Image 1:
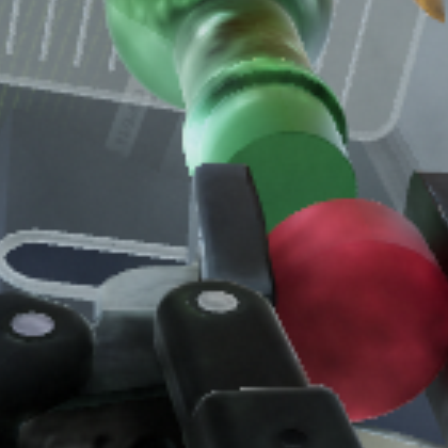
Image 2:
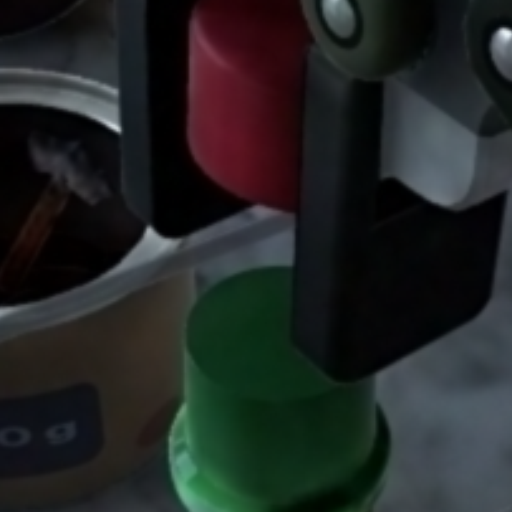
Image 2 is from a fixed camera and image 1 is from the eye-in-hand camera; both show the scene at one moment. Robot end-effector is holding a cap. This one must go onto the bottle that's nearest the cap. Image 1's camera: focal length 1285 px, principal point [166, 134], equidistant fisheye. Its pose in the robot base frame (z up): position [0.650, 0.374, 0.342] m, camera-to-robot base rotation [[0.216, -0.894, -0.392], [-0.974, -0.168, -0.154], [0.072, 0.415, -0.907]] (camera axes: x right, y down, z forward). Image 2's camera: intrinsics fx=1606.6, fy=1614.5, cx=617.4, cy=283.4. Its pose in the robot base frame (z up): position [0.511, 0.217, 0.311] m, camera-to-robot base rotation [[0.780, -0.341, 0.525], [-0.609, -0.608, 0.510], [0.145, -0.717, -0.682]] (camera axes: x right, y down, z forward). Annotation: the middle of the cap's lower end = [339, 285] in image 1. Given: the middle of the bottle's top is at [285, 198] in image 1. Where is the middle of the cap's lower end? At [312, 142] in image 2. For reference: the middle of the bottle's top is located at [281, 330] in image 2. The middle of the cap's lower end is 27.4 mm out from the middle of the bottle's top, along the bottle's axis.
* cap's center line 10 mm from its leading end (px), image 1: [354, 323]
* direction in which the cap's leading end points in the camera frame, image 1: [-0.07, -0.34, 0.94]
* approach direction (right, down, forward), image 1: [-0.07, -0.41, 0.91]
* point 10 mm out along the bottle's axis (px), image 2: [281, 264]
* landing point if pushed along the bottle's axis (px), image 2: [308, 334]
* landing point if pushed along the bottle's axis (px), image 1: [303, 186]

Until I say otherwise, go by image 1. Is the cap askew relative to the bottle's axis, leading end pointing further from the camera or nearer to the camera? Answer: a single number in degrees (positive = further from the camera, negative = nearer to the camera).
4
